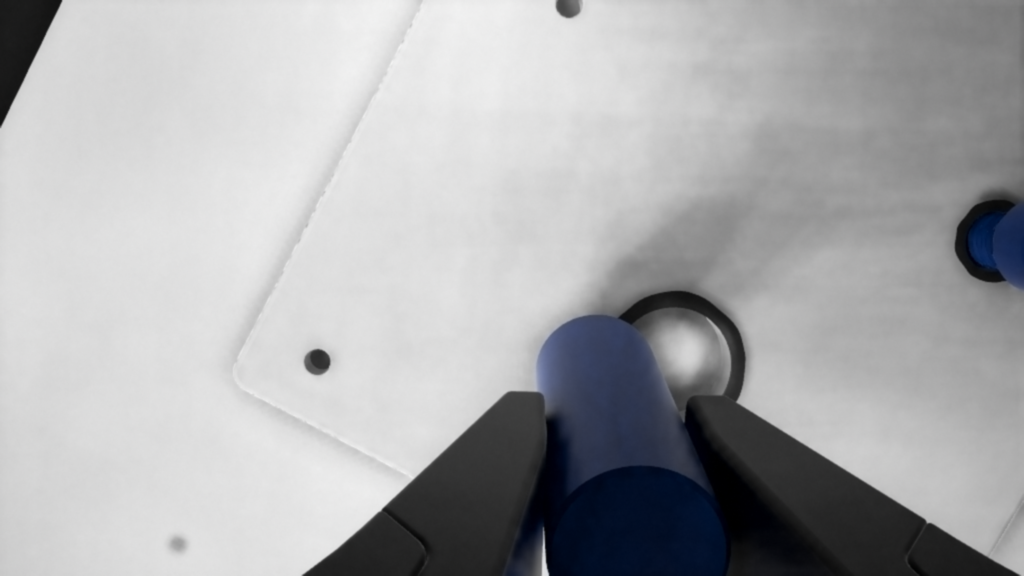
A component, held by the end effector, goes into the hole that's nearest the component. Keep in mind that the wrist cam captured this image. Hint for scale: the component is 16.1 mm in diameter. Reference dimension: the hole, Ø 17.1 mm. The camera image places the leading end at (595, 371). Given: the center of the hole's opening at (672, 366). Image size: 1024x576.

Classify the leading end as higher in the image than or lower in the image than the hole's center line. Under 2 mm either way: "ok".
ok
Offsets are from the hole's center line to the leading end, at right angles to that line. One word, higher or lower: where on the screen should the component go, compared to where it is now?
lower
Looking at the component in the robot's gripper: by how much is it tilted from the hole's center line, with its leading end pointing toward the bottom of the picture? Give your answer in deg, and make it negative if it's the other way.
-8.1
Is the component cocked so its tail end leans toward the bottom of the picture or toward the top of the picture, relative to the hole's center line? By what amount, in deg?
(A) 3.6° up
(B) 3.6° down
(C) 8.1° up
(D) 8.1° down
D
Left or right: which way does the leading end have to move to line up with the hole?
right
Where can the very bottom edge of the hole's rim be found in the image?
(672, 425)
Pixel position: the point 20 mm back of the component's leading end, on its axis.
(608, 426)
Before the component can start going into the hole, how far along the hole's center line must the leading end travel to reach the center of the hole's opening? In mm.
Can't tell exactly from nearly end-on: probably 0 to 14 mm. A side view would help.
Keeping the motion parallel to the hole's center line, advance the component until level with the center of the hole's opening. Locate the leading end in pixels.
(589, 360)
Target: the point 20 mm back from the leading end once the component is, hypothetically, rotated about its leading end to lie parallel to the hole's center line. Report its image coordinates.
(611, 403)
